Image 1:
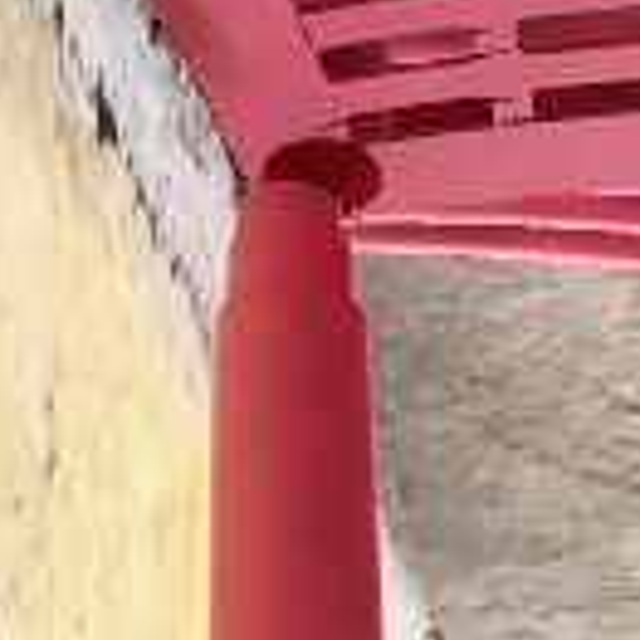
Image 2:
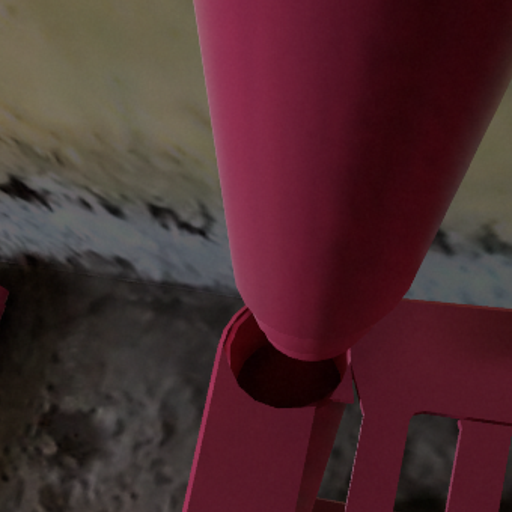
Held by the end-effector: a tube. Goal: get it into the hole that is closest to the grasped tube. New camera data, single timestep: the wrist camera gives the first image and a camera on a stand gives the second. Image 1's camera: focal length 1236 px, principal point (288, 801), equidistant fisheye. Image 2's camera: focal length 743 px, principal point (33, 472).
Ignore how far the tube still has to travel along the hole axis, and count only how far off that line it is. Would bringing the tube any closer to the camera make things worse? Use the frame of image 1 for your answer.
Yes
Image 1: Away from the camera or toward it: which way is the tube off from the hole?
toward
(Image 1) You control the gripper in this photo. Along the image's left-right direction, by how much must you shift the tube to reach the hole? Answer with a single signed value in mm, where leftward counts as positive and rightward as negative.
-5 mm
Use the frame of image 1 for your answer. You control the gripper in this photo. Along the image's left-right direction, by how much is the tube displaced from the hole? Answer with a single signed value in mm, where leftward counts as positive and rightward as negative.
+5 mm
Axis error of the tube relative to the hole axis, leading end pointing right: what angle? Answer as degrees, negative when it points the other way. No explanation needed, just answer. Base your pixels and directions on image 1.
-3
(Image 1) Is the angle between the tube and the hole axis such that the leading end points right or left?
Left
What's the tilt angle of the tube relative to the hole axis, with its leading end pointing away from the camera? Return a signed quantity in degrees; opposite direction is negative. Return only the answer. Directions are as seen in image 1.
+2
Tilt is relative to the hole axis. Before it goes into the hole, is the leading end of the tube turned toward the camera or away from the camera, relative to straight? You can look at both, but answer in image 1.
away
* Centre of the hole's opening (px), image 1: (321, 177)
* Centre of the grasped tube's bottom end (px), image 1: (288, 215)
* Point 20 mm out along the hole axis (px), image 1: (318, 265)
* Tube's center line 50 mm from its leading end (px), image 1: (292, 464)
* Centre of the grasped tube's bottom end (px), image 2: (314, 310)
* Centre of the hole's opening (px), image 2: (288, 353)
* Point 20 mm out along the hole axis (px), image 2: (290, 312)
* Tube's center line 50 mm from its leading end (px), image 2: (336, 164)
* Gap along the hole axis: 11 mm
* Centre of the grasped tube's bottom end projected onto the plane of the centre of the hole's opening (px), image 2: (311, 332)
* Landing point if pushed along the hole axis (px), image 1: (290, 170)
